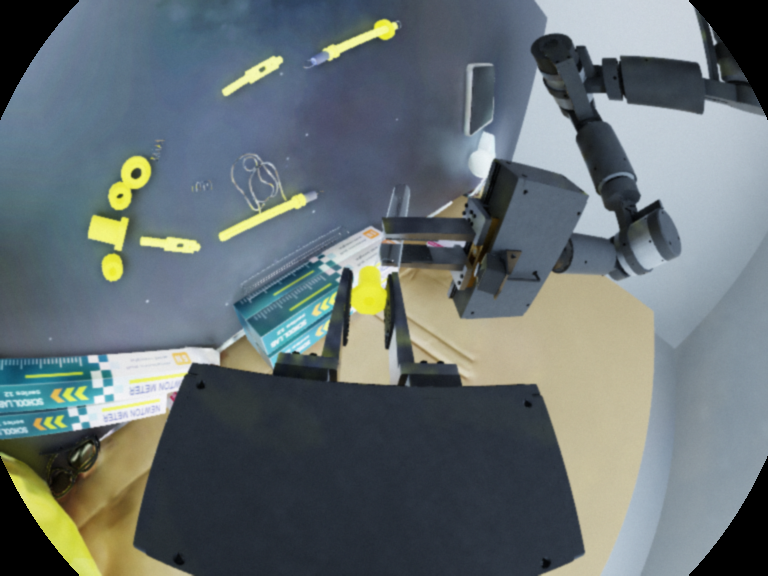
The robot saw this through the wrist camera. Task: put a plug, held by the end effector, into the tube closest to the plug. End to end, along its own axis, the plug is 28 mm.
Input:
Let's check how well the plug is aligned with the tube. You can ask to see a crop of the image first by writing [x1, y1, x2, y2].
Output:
[320, 240, 420, 340]
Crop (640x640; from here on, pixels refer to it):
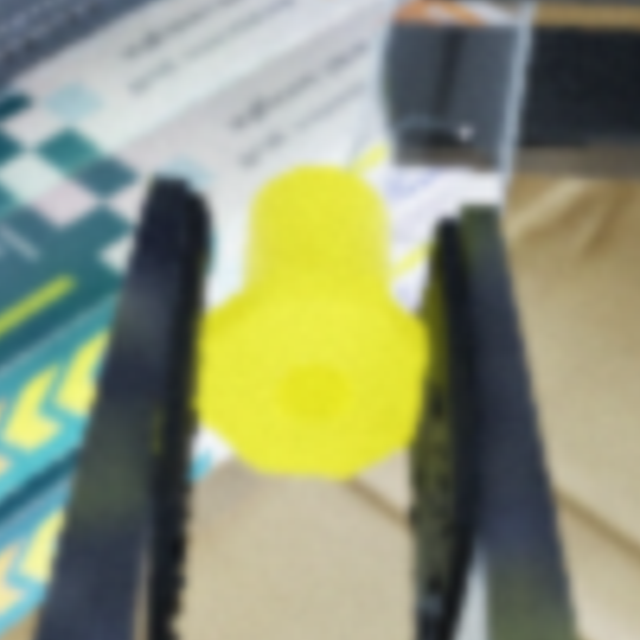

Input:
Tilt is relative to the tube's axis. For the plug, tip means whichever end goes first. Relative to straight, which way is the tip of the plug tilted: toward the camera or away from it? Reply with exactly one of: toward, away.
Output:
away

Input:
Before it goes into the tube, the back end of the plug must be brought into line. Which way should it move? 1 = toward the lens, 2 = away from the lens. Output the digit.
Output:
2
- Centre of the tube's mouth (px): (425, 186)
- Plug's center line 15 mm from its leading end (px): (315, 307)
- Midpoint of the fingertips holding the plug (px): (313, 291)
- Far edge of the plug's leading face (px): (308, 277)
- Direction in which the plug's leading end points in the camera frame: [-0.02, -0.64, 0.77]
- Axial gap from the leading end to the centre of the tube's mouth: 9.4 mm
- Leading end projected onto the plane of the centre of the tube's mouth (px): (332, 169)
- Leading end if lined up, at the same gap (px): (414, 239)
